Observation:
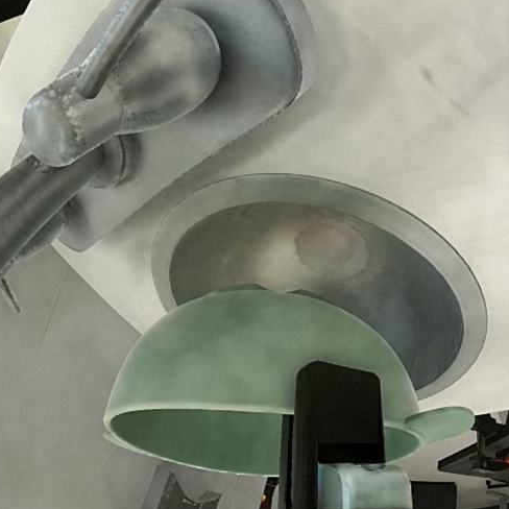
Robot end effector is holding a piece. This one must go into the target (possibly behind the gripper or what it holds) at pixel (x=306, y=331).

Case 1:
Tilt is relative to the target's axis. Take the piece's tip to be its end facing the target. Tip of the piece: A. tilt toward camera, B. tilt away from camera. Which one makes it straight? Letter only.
B
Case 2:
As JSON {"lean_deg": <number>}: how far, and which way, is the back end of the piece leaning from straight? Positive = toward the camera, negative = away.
{"lean_deg": -3}
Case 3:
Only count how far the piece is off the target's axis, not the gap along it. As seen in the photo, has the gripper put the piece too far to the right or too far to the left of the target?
It has put it too far to the left.
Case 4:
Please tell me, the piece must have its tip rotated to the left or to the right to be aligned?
To the right.
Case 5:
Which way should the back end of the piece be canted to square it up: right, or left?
It should be canted left.
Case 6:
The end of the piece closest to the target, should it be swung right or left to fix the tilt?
It should be swung right.
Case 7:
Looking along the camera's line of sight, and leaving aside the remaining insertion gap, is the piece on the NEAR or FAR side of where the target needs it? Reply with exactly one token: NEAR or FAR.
NEAR
